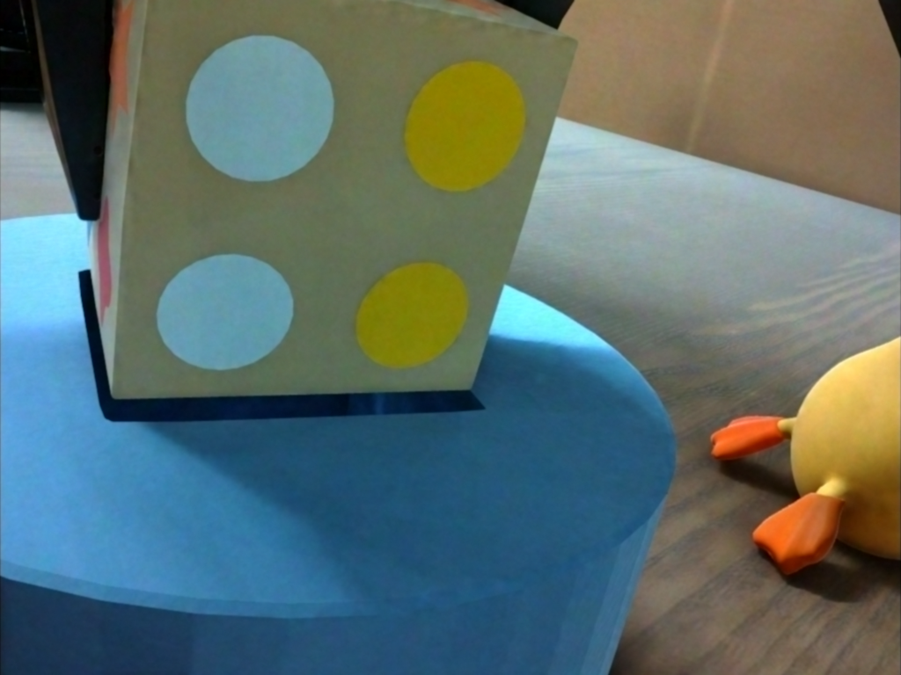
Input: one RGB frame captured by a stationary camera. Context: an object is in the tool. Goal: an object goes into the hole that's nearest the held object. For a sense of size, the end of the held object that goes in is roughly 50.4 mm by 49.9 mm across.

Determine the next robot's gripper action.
Tilt the object's back end 6° farther from the camera, pivoting on its leading end. Shift the object 1 mm right and 3 mm closer to the camera. Then push it straight in.
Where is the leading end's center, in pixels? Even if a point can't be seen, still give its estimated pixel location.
(266, 312)
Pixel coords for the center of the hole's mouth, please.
(268, 334)
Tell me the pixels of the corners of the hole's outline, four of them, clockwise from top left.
(76, 267), (371, 280), (492, 413), (99, 423)
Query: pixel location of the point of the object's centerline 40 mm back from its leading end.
(307, 44)
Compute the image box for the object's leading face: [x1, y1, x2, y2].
[82, 236, 473, 407]
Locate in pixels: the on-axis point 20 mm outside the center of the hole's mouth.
(285, 205)
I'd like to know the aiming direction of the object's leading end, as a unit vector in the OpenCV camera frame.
[-0.23, 0.87, 0.44]
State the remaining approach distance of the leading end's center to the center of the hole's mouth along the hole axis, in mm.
2 mm
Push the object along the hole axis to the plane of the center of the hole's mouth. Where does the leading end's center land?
(264, 326)
